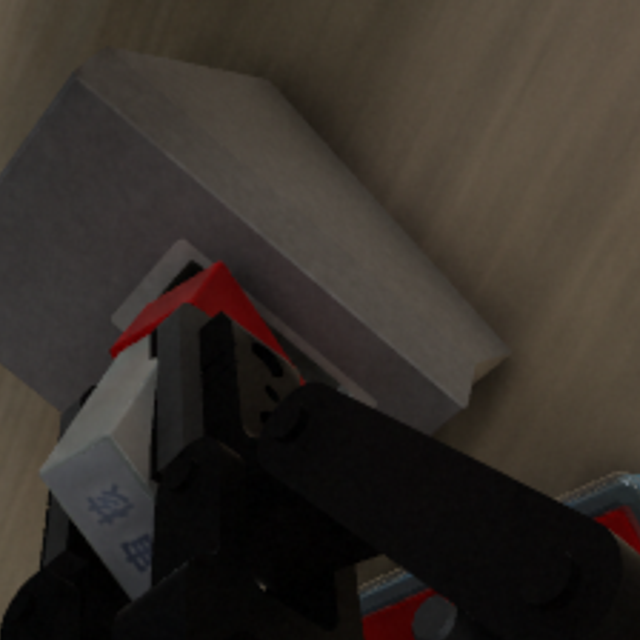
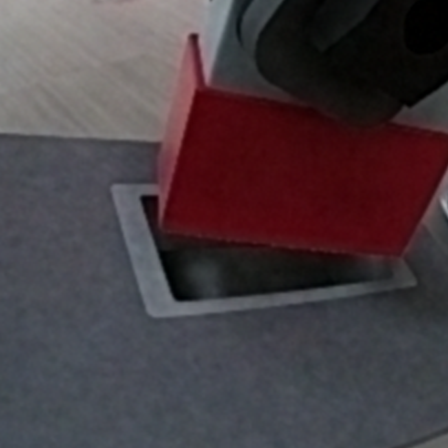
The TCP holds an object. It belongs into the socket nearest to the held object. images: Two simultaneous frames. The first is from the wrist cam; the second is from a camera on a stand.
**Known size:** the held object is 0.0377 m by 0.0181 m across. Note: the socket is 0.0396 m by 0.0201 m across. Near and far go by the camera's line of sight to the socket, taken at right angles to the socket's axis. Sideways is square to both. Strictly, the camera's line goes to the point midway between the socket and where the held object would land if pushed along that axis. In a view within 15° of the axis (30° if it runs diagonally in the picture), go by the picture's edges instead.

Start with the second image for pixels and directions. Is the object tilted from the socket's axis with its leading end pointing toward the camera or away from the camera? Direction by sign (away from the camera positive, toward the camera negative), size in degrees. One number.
-4
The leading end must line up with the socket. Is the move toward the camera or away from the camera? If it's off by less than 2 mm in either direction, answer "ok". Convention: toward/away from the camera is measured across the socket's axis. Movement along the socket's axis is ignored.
ok
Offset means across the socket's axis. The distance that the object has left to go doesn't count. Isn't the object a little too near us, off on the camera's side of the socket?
No
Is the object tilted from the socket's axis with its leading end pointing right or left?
right
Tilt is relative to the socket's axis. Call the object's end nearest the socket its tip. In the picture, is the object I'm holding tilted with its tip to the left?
No
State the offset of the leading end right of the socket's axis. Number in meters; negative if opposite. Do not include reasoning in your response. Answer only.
-0.002
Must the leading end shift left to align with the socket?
no
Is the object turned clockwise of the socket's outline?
Yes.
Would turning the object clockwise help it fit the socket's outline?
No.
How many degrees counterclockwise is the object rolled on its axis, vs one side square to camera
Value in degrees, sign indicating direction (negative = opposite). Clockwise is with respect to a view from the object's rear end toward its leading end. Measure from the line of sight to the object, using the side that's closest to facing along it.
23
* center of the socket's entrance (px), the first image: (241, 360)
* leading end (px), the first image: (239, 366)
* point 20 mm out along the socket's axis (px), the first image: (212, 416)
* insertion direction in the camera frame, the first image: [0.27, -0.48, 0.84]
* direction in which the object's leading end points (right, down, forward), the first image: [0.22, -0.37, 0.90]
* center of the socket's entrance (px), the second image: (273, 240)
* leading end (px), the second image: (278, 209)
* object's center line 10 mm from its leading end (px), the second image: (299, 155)
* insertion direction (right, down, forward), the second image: [-0.35, 0.78, 0.51]
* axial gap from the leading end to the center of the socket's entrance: 0.005 m
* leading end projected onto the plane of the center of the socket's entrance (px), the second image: (266, 231)
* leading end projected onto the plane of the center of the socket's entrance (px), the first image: (246, 353)
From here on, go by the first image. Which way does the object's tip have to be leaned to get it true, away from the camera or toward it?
Toward
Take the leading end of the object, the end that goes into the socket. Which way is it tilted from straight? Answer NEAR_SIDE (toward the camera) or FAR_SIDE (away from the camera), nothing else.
FAR_SIDE
